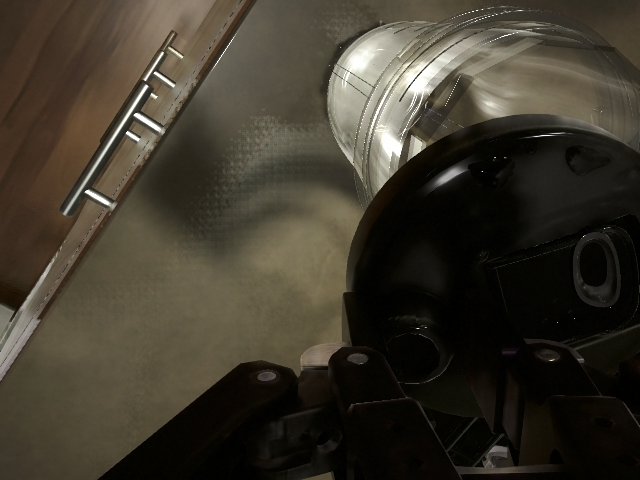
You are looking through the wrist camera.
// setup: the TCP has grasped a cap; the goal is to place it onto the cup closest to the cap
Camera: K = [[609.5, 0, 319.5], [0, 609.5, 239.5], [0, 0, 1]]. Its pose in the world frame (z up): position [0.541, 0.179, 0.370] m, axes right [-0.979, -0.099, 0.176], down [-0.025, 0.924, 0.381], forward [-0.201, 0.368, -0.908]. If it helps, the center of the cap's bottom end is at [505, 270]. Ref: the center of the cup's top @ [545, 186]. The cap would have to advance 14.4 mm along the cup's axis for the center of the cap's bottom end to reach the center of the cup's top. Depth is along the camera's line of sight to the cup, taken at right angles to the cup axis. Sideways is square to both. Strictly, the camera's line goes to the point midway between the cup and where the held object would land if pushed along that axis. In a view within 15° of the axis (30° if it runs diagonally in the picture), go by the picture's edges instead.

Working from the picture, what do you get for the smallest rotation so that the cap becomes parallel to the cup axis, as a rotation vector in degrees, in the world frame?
[6, -5, 0]
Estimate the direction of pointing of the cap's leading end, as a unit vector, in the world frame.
[-0.09, -0.10, -0.99]
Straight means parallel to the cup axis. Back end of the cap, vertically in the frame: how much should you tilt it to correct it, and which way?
7.5°, up
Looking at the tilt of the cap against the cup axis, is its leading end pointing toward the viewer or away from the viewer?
away
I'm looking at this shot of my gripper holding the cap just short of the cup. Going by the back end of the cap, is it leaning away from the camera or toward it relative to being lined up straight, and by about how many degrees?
Toward the camera, 1.7°
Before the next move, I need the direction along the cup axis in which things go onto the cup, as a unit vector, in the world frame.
[0.00, 0.00, -1.00]
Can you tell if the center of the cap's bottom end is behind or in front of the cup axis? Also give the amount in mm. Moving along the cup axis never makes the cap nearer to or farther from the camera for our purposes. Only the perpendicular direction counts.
1.7 mm in front
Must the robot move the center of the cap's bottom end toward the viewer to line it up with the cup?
no
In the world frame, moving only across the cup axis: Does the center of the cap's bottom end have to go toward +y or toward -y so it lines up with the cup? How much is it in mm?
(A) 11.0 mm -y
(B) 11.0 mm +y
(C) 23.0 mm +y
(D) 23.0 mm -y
D
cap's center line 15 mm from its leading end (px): [523, 297]
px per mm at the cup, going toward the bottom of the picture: 3.3
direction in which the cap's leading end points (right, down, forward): [-0.07, -0.46, 0.88]
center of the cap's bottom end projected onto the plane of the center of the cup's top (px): [485, 251]
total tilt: 7.7°
